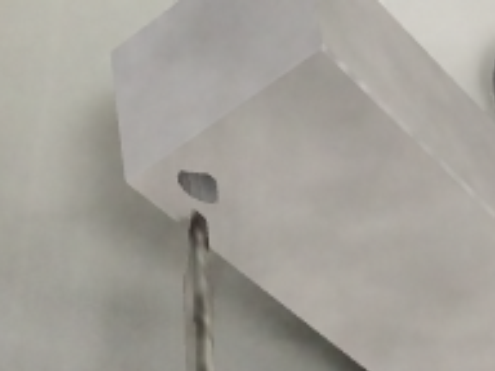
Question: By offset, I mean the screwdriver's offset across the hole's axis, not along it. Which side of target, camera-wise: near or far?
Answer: Near.

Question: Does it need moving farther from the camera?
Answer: Yes.

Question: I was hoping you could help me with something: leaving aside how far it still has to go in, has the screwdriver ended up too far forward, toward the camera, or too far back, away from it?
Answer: forward

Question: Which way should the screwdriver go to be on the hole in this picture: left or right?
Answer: right

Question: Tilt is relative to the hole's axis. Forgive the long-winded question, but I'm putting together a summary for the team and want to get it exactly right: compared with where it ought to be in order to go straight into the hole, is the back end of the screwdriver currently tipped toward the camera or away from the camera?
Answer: Toward

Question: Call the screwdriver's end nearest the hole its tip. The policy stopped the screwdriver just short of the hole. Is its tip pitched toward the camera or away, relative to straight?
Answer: Its tip is pitched away from the camera.

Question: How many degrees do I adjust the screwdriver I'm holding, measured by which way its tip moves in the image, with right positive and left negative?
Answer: -5.3°

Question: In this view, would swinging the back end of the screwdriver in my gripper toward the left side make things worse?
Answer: Yes

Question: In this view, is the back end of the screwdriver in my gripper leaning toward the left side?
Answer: Yes
